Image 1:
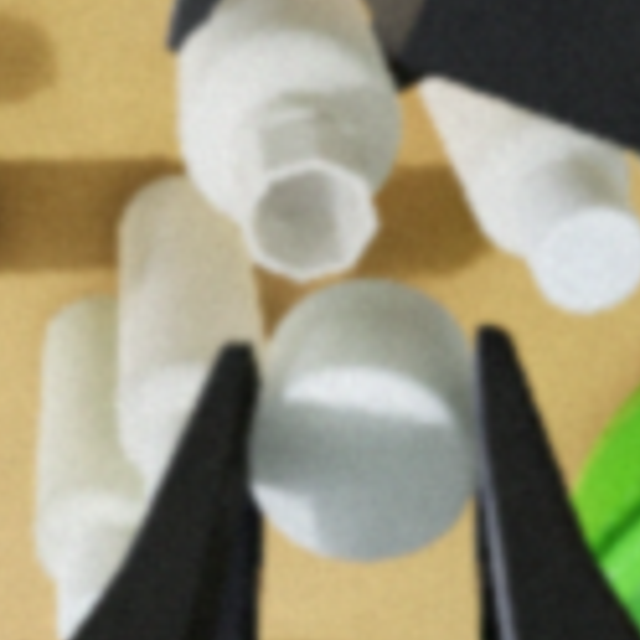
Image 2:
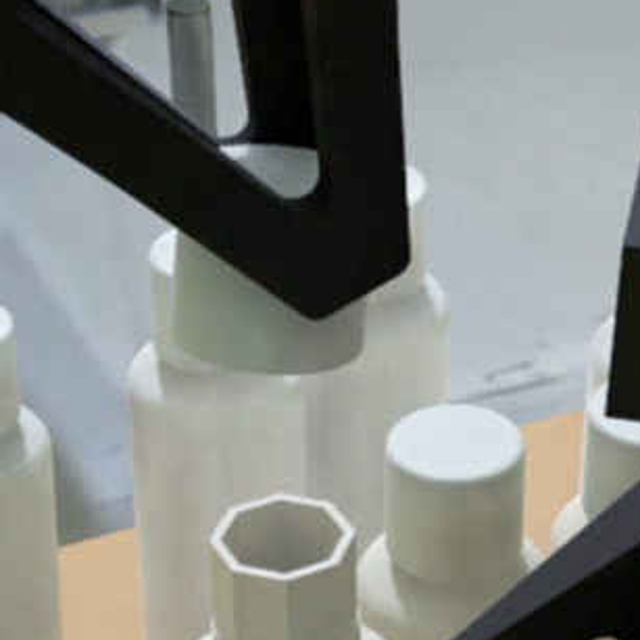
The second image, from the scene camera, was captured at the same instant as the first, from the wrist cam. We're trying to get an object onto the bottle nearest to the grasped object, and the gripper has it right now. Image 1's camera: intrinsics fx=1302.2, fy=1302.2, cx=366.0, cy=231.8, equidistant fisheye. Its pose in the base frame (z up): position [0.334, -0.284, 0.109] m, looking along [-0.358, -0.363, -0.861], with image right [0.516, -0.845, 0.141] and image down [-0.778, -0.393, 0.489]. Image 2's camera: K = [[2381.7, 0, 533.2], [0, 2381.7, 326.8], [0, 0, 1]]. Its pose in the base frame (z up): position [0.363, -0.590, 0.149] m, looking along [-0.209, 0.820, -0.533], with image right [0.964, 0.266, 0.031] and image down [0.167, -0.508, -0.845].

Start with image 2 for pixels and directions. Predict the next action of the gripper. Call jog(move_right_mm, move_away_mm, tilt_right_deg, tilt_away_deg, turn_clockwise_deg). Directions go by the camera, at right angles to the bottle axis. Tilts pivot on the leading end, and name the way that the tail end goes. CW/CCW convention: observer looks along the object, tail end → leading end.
jog(1.3, 3.9, -6, -12, 0)
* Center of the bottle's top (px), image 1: (309, 221)
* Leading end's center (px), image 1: (370, 372)
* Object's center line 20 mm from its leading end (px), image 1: (362, 459)
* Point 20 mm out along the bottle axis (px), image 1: (325, 296)
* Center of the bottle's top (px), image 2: (282, 535)
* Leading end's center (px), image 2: (266, 340)
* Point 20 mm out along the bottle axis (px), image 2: (279, 416)
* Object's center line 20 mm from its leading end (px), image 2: (278, 192)
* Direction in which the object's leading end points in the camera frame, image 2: [-0.11, 0.93, 0.34]
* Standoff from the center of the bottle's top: 34.7 mm
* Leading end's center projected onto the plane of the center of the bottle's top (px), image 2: (273, 553)
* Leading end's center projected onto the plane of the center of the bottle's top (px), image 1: (335, 231)
